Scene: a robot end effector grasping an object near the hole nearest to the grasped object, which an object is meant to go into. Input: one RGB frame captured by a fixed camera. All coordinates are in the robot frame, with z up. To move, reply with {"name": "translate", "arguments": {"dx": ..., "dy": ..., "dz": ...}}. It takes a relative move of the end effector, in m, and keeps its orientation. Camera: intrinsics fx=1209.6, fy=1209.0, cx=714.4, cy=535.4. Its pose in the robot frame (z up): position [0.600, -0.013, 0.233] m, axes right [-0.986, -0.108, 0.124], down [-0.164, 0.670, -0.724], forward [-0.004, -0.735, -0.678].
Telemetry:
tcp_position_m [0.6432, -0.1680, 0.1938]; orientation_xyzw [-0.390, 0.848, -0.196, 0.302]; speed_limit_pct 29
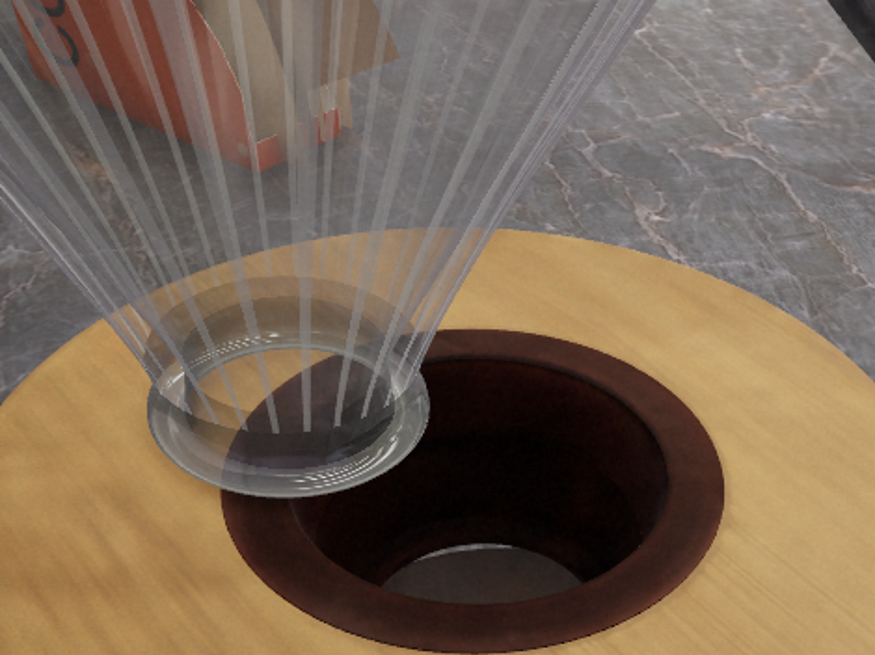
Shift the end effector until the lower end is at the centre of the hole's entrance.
{"name": "translate", "arguments": {"dx": -0.0250, "dy": 0.0030, "dz": -0.0013}}
